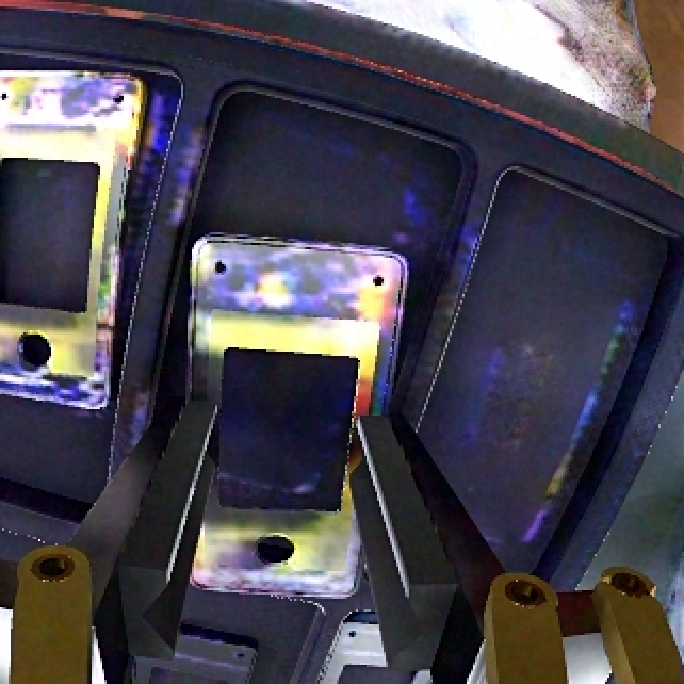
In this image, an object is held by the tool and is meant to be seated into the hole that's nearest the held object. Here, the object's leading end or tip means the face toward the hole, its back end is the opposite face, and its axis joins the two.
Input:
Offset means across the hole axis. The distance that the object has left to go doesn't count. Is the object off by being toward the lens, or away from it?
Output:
Away from the lens, 14 mm.

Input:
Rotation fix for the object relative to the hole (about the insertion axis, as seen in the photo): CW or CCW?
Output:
CW

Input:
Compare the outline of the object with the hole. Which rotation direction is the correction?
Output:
Clockwise

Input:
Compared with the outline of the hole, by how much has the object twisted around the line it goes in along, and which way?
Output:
Anticlockwise, 9°.
